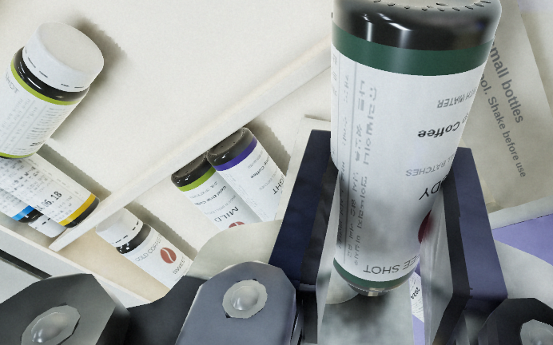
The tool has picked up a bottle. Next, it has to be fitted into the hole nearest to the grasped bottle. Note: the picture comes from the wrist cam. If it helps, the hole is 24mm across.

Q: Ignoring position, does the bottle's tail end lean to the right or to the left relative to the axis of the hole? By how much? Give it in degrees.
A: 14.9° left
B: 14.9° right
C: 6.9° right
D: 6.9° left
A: D
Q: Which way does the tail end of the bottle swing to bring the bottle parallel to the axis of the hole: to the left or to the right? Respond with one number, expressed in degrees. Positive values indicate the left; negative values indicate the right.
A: -6.9
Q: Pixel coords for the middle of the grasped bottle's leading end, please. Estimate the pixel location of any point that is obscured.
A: (370, 271)
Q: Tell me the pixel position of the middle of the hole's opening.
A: (328, 266)
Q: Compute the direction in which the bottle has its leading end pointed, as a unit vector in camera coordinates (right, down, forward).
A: [-0.05, 0.68, 0.73]
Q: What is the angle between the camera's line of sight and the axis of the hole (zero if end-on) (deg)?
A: 33.7°
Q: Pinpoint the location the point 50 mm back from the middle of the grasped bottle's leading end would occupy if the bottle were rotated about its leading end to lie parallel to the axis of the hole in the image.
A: (429, 123)
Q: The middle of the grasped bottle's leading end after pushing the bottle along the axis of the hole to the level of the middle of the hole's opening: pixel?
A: (368, 277)
